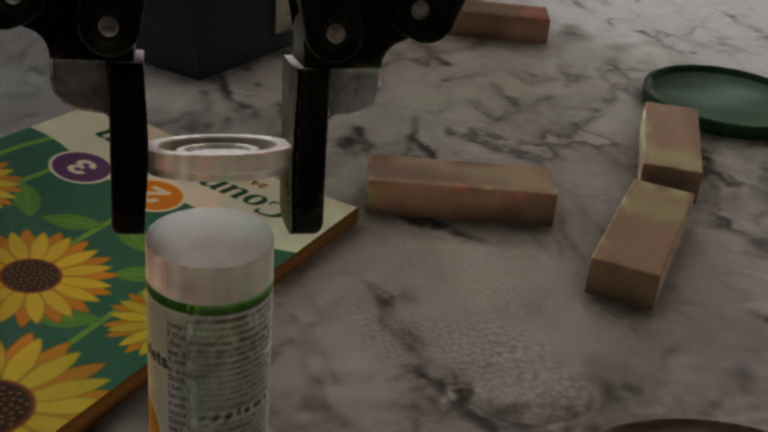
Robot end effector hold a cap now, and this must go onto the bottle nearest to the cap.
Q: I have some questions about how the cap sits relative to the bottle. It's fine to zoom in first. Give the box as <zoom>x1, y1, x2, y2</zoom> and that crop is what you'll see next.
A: <zoom>90, 70, 350, 330</zoom>
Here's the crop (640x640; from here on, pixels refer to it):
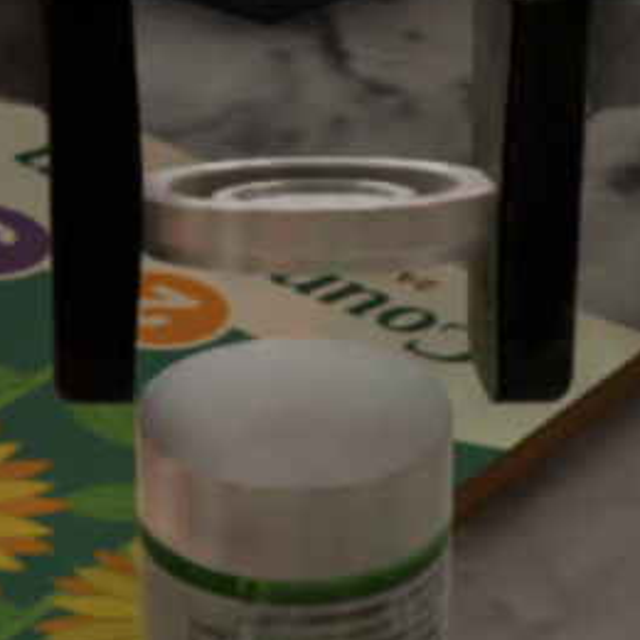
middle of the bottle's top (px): (296, 409)
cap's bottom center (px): (316, 245)
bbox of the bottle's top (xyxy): [134, 335, 455, 489]
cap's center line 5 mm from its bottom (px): (315, 190)
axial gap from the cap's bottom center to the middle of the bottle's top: 0.0156 m
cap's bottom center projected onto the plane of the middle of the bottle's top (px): (314, 396)
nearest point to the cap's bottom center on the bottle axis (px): (298, 257)
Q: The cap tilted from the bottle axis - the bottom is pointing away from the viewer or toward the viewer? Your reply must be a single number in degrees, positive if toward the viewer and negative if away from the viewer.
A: 16.3
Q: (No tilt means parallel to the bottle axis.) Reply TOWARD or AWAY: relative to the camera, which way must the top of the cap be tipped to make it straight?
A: TOWARD
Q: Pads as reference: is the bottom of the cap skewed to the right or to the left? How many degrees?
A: 1.4° right
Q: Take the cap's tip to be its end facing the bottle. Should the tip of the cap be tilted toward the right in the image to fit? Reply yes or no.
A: no
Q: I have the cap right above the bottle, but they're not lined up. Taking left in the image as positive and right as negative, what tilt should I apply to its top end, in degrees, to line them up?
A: -2.0°
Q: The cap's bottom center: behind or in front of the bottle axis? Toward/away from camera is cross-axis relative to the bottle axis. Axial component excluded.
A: behind
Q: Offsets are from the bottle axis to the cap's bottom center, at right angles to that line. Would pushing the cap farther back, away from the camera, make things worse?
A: Yes
